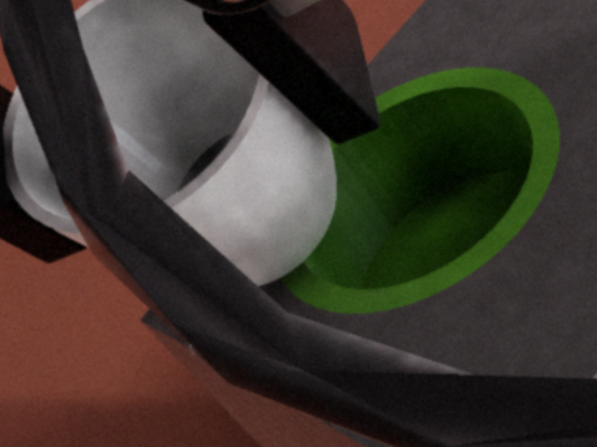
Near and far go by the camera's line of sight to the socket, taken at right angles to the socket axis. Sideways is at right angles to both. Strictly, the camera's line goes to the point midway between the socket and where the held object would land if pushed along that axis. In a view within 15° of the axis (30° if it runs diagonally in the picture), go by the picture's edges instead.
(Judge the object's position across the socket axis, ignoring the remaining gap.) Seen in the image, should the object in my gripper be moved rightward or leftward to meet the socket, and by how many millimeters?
Rightward, 22 mm
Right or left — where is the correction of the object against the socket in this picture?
Right
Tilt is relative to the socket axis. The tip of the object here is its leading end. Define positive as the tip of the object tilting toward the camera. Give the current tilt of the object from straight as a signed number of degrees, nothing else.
-14
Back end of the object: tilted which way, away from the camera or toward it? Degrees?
Toward the camera, 14°
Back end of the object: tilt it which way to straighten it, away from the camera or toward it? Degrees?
Away from the camera, 14°
